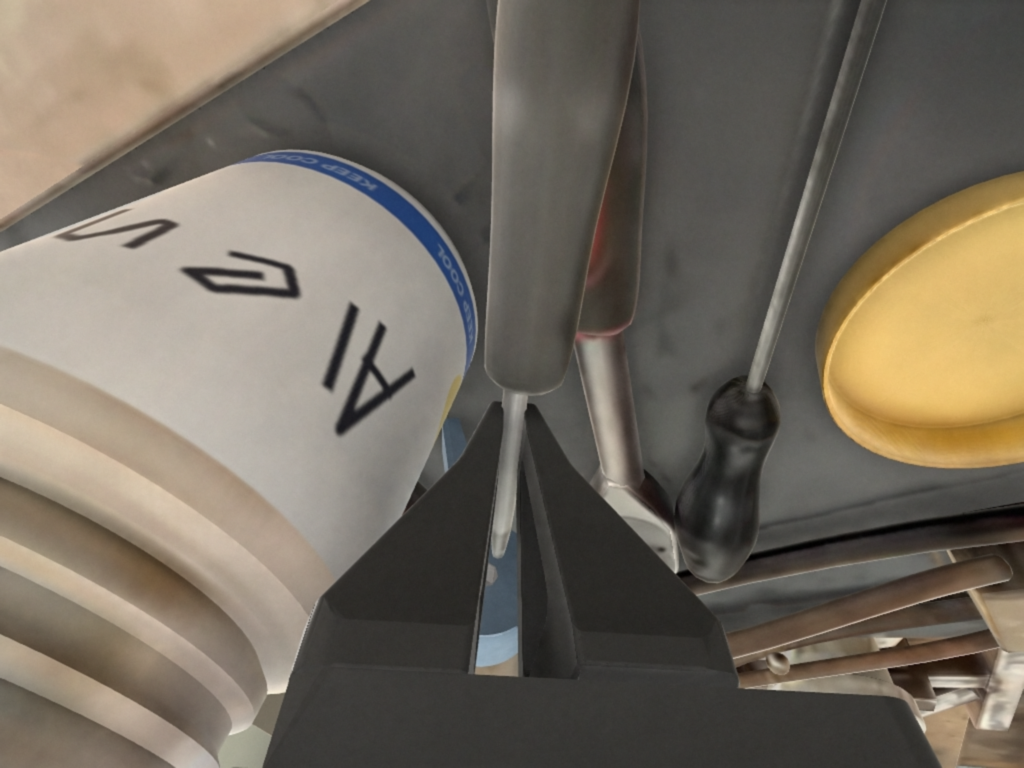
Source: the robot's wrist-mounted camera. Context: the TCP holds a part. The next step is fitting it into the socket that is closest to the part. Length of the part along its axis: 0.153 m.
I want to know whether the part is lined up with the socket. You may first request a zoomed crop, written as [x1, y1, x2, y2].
[440, 460, 570, 590]
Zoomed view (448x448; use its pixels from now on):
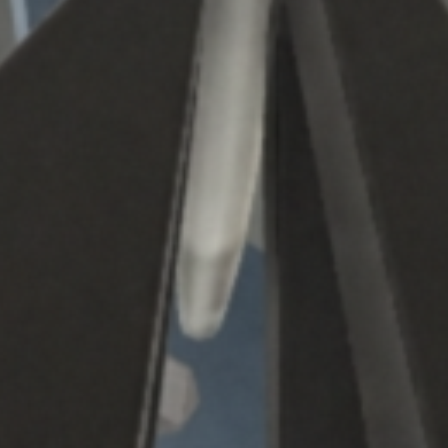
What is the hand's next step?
Swing the part's back end 8° nearer to the camera, pivoting on its leading end. Shift the part 3.7 mm to the left and 1.7 mm nearer to the camera. Then push it straight in.
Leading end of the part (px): (199, 326)
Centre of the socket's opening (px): (153, 393)
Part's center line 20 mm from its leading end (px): (217, 168)
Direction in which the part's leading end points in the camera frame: [-0.09, 0.86, 0.50]
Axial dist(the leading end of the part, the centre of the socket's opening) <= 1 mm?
No
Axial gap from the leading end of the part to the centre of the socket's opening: 9.1 mm
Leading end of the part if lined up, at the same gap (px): (157, 340)
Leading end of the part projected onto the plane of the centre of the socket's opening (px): (193, 380)
